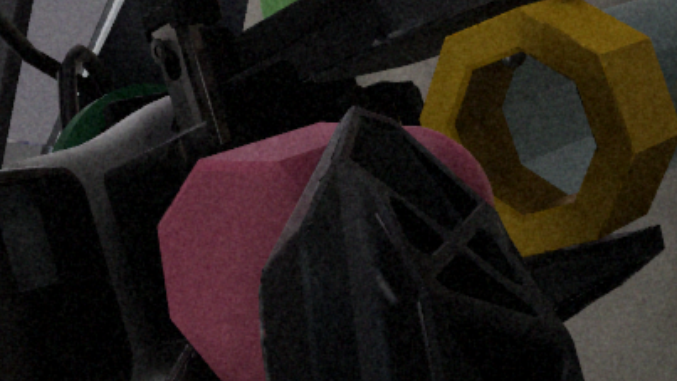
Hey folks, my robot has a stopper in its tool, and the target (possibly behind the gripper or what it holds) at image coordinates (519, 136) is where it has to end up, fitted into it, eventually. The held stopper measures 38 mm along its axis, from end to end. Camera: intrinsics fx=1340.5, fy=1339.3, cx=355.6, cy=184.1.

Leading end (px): (434, 202)
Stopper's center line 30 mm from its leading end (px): (291, 263)
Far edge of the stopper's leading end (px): (379, 223)
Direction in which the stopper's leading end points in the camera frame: [0.59, -0.22, 0.78]
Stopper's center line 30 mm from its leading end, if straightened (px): (274, 268)
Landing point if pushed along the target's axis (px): (541, 157)

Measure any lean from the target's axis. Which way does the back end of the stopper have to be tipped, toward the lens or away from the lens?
Away from the lens

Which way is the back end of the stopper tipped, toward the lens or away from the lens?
Toward the lens

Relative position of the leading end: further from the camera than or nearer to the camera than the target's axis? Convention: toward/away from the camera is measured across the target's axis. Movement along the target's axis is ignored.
Nearer

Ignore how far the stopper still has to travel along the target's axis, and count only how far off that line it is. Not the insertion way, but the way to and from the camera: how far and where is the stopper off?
2.2 mm too close to the camera

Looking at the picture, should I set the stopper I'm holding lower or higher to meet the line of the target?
higher

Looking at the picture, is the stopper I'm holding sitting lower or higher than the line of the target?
lower
